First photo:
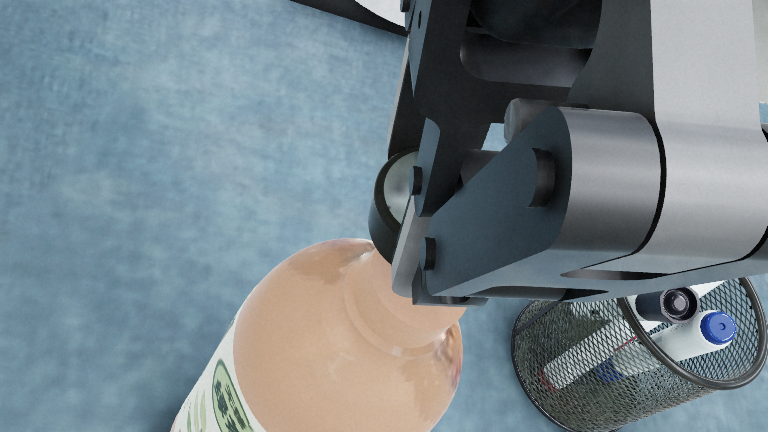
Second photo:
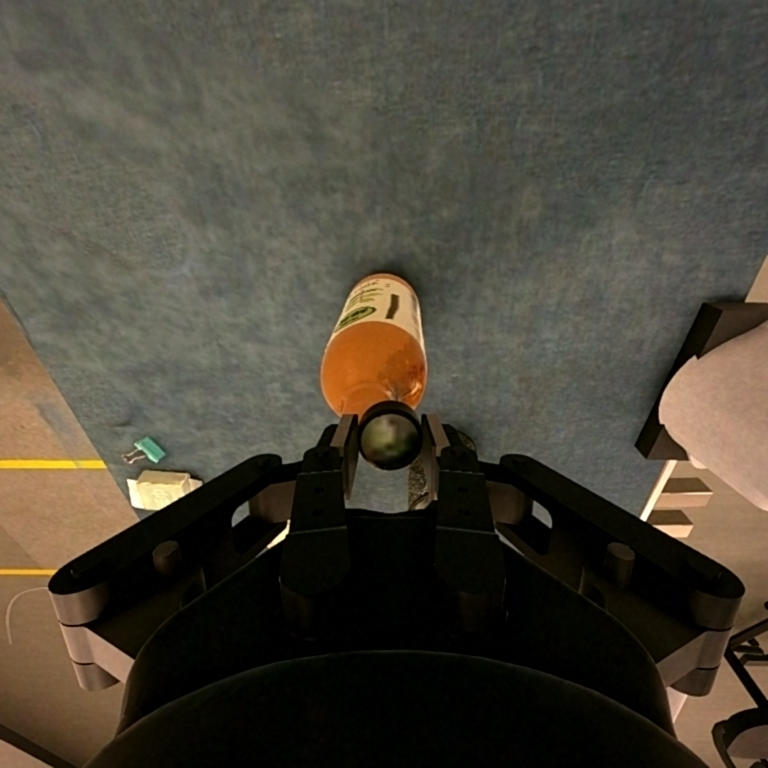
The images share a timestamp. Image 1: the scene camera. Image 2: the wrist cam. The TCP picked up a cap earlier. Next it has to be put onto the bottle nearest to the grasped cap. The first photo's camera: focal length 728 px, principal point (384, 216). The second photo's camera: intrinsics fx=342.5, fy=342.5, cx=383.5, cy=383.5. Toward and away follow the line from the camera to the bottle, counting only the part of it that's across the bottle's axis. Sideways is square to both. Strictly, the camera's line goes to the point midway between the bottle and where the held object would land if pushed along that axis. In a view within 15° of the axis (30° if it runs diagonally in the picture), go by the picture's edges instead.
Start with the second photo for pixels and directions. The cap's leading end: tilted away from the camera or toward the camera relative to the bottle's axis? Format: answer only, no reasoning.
Away
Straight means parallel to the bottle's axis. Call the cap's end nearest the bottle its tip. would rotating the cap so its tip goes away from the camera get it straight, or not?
no
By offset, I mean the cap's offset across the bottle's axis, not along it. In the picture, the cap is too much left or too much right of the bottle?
Too much right
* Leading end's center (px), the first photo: (428, 228)
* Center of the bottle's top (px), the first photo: (421, 278)
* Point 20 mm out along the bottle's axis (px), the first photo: (460, 238)
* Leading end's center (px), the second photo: (389, 429)
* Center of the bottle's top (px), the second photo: (367, 422)
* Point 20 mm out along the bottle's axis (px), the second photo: (363, 449)
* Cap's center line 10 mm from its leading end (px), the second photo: (389, 437)
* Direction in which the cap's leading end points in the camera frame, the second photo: [0.03, -0.24, 0.97]
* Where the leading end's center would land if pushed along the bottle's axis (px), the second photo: (390, 423)
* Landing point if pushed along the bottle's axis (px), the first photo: (420, 237)
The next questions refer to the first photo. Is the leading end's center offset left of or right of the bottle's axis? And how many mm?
6.9 mm left
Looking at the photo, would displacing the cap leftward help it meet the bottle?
No
